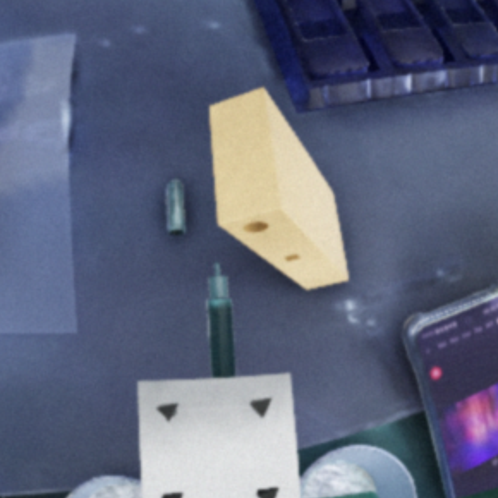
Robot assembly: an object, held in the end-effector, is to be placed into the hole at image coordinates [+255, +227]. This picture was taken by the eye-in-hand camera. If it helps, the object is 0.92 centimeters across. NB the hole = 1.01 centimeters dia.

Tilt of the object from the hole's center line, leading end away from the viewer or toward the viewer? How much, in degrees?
toward, 14.0°
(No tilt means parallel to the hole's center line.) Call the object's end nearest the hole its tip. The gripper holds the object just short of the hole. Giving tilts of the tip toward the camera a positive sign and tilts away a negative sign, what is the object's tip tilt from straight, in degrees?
+14.0°
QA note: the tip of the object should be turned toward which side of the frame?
Left
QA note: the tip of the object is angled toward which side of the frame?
Right
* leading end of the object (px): (216, 262)
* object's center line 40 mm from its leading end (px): (223, 369)
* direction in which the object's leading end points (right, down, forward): [-0.06, -0.98, 0.21]
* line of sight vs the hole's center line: 67.1°
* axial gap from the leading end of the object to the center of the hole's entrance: 13.1 mm
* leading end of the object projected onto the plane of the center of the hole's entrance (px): (214, 229)
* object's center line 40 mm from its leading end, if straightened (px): (225, 369)
